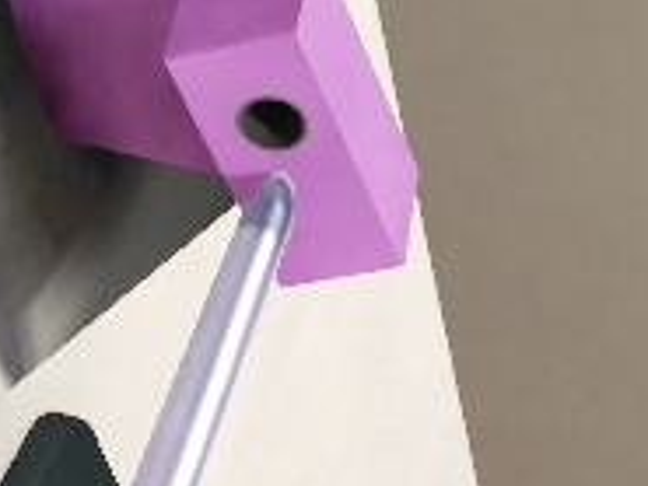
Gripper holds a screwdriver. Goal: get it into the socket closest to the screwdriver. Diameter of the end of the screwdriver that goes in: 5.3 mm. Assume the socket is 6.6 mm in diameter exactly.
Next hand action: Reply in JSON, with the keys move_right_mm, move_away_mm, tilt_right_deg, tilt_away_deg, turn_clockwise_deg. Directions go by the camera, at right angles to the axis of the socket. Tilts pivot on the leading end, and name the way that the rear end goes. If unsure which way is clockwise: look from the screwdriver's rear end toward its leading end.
{"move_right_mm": -2.3, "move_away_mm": -6.6, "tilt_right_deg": 6, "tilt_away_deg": 9, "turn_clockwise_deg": 0}
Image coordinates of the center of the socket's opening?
[272, 124]
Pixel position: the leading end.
[282, 180]
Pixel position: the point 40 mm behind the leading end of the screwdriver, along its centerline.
[189, 419]
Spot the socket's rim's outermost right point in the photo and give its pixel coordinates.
[304, 130]
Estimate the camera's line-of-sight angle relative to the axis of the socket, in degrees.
42°
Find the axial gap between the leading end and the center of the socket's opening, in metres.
0.0008 m
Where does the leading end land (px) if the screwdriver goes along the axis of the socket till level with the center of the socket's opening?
[283, 175]
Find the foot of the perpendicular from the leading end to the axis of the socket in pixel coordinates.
[271, 129]
